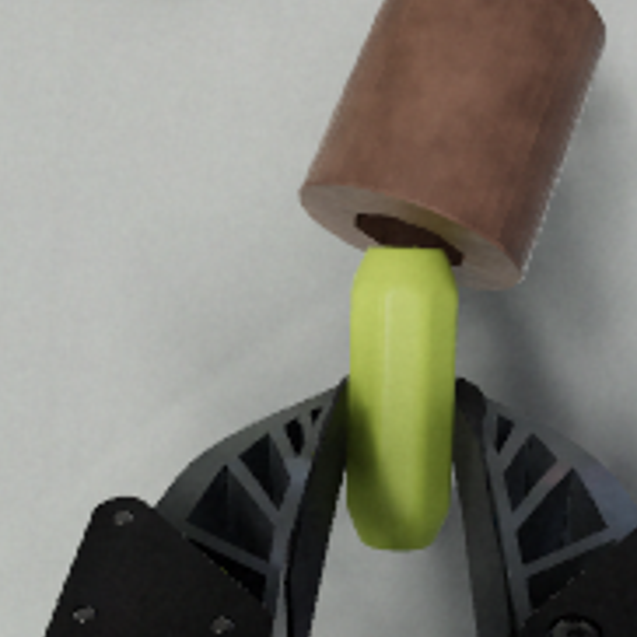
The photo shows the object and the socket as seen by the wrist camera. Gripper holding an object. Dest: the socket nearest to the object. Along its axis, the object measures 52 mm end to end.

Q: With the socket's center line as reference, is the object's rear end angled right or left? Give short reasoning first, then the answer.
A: Leading end at [406, 247]
50 mm back along its center line: [397, 530]
If it were straight, that would be at [298, 522]
The difference has a component of 98.7 px right
At about 5.83 px/mm, that's 98.7 / 5.83 = 16.9 mm
Its rear end leans asin(16.9 / 50) = 20° that way, so its leading end points left
Answer: right
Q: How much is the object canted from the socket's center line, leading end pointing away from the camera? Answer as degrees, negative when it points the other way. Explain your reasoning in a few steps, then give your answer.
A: If it were straight, the object would be seen about 75° from end-on
It's seen about 90° from end-on
Its rear end leans 90 - 75 = 15° away from the camera, so its leading end points toward the camera
Answer: -15
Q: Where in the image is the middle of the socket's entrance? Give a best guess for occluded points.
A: [408, 240]
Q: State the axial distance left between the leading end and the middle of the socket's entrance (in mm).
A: 2.7 mm
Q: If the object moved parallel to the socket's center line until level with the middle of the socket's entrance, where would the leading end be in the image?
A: [411, 233]
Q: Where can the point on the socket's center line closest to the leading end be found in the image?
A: [403, 254]
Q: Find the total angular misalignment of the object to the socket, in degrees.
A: 25°
